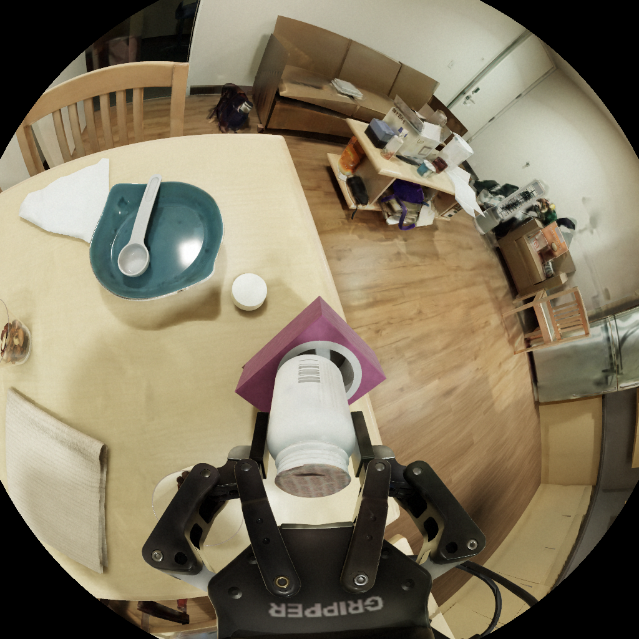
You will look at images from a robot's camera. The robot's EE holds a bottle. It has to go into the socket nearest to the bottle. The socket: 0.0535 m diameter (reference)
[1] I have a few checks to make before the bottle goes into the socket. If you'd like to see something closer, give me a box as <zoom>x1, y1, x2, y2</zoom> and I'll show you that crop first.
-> <zoom>170, 300, 370, 500</zoom>
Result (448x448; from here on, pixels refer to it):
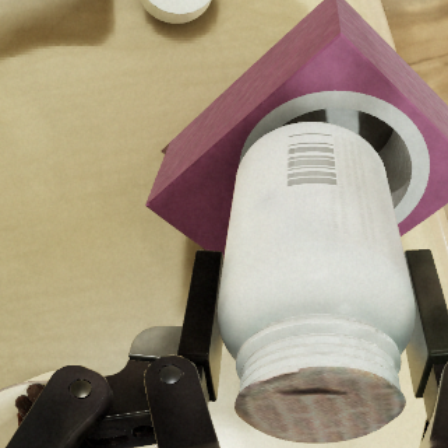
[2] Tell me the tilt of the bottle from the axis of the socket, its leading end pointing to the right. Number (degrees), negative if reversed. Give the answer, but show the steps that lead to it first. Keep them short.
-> Leading end at (311, 181)
50 mm back along its center line: (315, 292)
If it were straight, that would be at (312, 291)
The difference has a component of 3.1 px to the right
At about 3.75 px/mm, that's 3.1 / 3.75 = 0.8 mm
Its rear end leans asin(0.8 / 50) = 1° that way, so its leading end points to the left
So: -1
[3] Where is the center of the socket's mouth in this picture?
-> (334, 175)
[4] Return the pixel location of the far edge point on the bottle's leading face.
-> (314, 234)
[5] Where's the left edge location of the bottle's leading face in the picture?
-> (239, 183)
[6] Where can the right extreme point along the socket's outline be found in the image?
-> (412, 172)
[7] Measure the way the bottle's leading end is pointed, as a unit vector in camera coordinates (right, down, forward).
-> [-0.06, -0.39, 0.92]
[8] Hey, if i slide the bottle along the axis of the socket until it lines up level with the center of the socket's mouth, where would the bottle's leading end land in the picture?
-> (311, 176)
